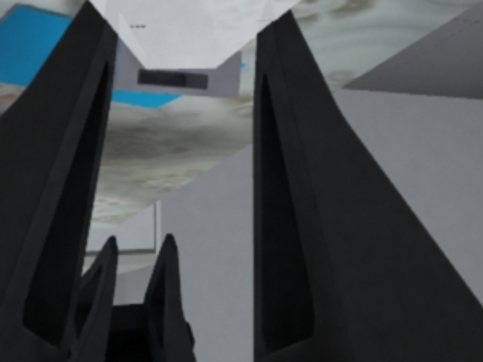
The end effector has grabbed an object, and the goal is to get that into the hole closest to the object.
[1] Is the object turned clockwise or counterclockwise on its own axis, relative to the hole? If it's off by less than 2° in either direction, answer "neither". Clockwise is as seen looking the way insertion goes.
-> Counterclockwise
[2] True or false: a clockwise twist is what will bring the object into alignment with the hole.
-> True
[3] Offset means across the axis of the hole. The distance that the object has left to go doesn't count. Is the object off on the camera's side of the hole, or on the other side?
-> the other side
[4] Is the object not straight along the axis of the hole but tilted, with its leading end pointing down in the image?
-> Yes
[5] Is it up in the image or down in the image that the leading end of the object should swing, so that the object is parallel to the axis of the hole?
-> Up
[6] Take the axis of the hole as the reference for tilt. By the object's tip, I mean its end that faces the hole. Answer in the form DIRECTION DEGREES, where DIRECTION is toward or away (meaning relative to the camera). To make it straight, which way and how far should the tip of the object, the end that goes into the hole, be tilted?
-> toward 16
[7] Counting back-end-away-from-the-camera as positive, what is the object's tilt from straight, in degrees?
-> -16 degrees
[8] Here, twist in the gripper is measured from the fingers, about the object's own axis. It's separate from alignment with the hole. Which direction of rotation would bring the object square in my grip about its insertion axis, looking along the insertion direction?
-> Clockwise
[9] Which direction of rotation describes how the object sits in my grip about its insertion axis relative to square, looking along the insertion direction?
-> Counterclockwise
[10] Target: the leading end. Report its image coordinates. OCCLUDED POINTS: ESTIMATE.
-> (181, 62)
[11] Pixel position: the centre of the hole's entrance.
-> (173, 79)
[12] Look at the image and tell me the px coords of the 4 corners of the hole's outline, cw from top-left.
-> (138, 68), (208, 74), (207, 89), (137, 84)
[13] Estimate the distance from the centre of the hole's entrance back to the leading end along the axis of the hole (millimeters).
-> 5.2 mm
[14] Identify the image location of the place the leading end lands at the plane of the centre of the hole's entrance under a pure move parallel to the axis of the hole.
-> (177, 62)
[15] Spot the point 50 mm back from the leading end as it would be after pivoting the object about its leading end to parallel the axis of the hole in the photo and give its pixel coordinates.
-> (222, 62)
